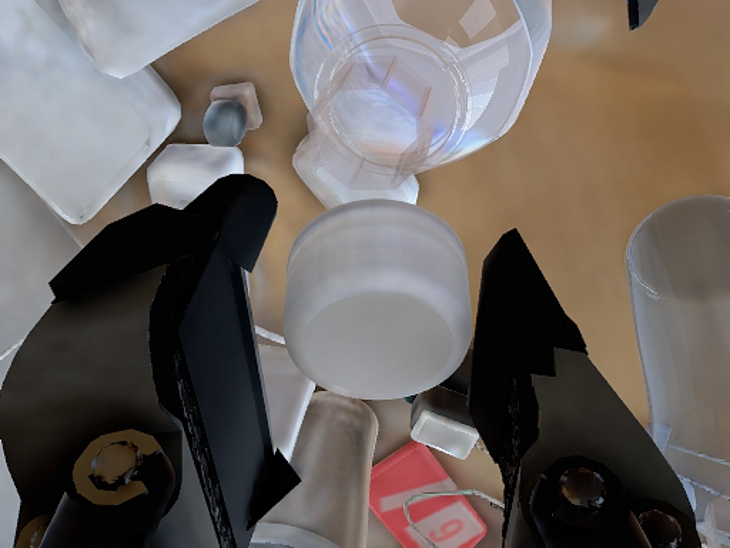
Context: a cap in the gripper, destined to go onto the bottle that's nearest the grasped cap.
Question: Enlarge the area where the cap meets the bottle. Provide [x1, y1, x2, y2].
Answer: [210, 70, 590, 450]
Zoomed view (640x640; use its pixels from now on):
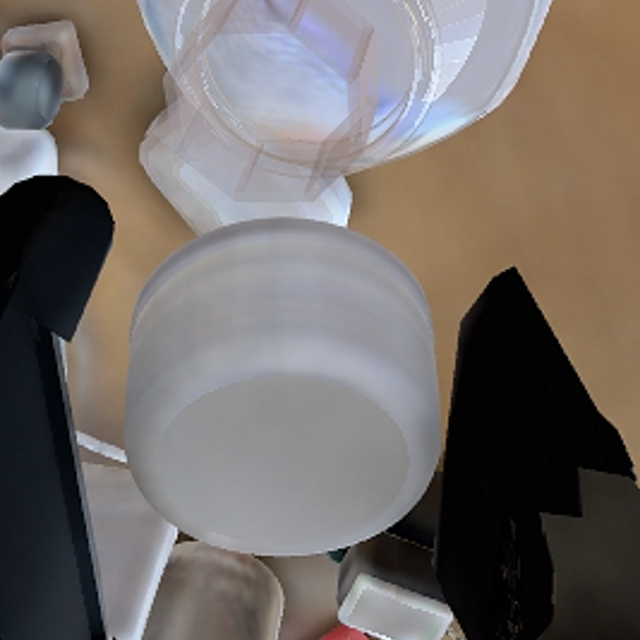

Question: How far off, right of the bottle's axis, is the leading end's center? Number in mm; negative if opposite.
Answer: 10.1

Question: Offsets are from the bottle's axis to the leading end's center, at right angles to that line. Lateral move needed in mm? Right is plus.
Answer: -10.1 mm

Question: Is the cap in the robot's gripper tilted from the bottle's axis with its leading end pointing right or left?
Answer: Left

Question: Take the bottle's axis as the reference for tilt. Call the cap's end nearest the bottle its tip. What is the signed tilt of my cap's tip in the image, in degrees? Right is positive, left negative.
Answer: -13°

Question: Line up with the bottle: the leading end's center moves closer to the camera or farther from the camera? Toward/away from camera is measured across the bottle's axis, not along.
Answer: Closer

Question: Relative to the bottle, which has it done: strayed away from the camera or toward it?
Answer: away

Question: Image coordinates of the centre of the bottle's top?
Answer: [262, 116]

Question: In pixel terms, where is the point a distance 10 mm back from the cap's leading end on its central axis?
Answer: [282, 406]

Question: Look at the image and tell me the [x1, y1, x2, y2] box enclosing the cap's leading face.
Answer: [131, 215, 431, 436]

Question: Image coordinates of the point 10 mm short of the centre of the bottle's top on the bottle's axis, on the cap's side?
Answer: [244, 157]

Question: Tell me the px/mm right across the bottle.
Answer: 8.7

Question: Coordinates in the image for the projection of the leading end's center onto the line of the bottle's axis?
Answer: [199, 258]

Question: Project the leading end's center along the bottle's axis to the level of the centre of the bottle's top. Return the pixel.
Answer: [330, 183]

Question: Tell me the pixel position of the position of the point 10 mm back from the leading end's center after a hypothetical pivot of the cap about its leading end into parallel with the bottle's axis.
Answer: [261, 396]

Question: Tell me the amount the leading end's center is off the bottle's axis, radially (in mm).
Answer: 11.3
